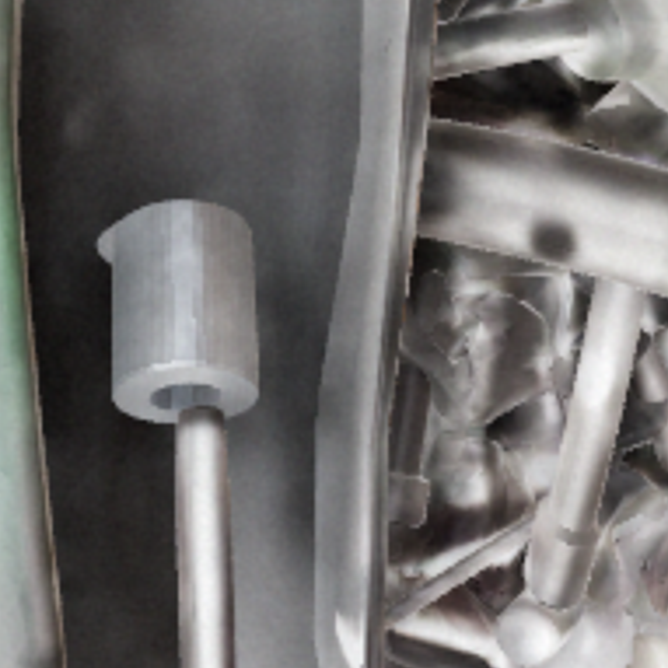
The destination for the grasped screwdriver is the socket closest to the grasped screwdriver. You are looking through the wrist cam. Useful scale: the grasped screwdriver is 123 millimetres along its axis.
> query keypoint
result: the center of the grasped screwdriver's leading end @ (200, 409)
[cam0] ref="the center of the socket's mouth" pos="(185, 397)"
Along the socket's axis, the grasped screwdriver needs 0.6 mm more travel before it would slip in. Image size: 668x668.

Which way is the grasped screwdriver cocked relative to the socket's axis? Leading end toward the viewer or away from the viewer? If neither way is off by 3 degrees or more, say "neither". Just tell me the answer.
Toward

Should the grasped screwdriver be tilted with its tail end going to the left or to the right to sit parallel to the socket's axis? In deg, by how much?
0 degrees

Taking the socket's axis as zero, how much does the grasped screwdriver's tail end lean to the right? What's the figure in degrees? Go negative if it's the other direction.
0

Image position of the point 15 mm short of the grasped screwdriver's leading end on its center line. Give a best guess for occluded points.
(204, 547)

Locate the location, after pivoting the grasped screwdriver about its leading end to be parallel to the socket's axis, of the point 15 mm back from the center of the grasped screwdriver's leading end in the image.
(203, 543)

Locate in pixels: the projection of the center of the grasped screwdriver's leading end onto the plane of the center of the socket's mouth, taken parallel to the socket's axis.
(200, 403)
